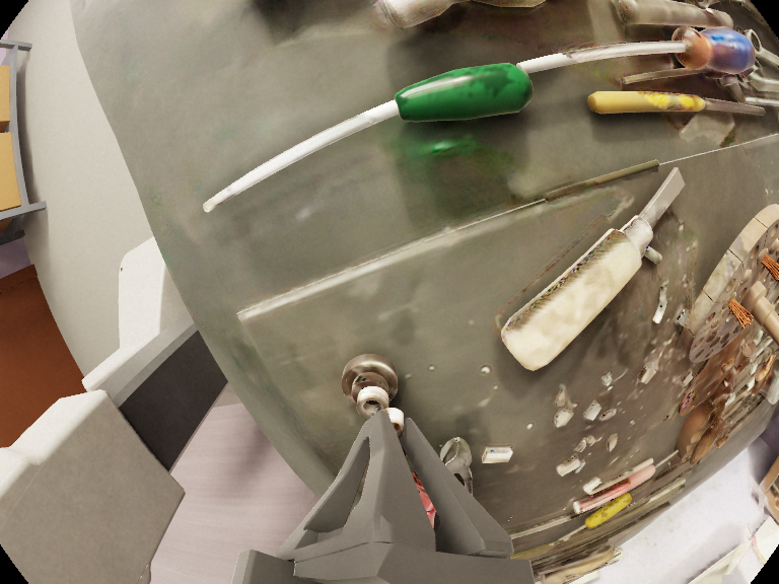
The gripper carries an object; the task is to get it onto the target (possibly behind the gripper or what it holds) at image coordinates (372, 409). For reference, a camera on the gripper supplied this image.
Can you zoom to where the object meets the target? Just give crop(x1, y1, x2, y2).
crop(340, 350, 450, 460)
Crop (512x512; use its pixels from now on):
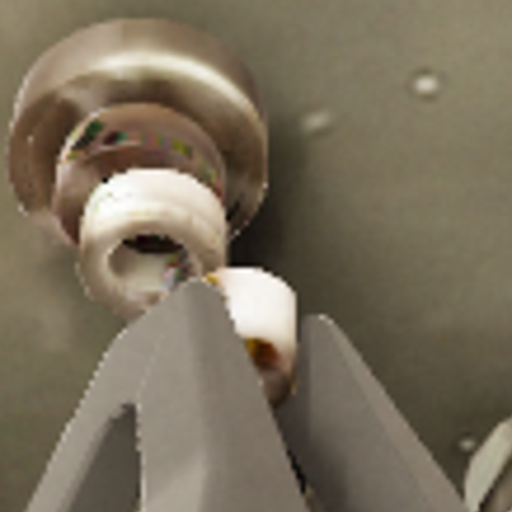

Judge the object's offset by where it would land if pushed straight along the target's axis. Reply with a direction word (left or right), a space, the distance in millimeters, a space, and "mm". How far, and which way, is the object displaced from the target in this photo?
right 9.5 mm

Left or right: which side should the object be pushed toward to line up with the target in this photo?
left

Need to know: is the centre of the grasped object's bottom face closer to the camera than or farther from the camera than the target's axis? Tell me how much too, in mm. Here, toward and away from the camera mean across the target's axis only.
0.7 mm closer

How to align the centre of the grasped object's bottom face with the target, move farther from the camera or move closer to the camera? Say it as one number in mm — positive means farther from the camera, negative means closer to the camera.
0.7

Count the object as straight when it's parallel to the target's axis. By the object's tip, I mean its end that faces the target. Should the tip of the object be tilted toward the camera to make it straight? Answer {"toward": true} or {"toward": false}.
{"toward": false}

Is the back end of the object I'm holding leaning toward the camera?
No.

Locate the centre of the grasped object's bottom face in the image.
(241, 297)

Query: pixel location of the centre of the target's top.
(151, 274)

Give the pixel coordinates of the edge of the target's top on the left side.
(75, 270)

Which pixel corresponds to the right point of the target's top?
(227, 278)

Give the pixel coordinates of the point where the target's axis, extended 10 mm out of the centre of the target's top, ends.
(145, 338)

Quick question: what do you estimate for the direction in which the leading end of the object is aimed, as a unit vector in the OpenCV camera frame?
[0.06, -0.50, 0.86]

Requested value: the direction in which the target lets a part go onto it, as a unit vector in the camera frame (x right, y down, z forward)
[0.01, -0.35, 0.94]

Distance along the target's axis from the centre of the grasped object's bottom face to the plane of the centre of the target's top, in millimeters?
3.7 mm

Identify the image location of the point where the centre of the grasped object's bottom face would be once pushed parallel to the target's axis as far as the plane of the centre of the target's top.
(241, 273)

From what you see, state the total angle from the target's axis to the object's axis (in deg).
10.5
